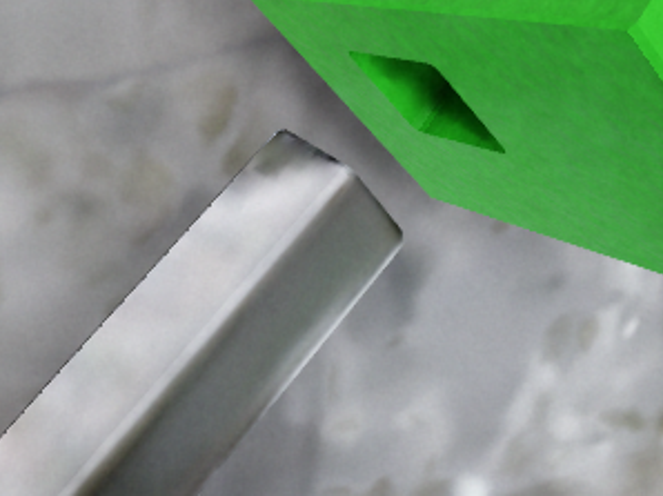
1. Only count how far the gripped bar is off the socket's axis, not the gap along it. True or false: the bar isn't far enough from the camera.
False
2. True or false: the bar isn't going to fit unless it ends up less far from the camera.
True
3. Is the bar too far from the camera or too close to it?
Too far from the camera, by 2 mm.
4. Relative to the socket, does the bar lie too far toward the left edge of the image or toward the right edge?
It lies too far toward the left edge.
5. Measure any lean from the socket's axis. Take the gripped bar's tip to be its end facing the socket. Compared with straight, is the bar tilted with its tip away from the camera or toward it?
It's tilted with its tip toward the camera.
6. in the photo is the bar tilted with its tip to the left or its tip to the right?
right
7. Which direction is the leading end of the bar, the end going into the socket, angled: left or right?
right
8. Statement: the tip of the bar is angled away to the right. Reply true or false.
true
